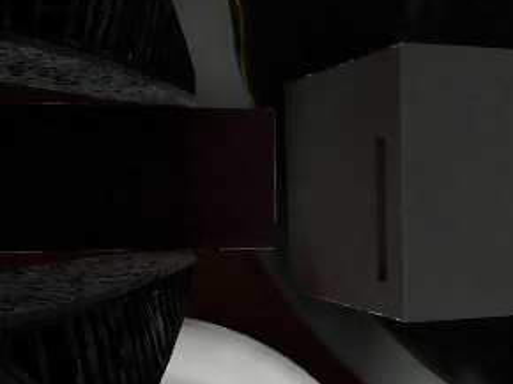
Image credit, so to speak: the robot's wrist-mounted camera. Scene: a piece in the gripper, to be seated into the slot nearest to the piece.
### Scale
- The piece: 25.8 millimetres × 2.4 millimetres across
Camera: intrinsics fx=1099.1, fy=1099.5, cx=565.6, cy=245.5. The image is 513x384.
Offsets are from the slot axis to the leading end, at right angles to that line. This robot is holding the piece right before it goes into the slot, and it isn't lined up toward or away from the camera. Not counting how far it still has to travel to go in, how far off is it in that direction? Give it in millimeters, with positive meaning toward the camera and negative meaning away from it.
+3.1 mm
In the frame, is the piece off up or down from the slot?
up
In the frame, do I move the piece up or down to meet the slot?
down
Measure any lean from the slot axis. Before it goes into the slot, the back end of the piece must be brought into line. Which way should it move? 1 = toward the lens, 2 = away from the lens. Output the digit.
1
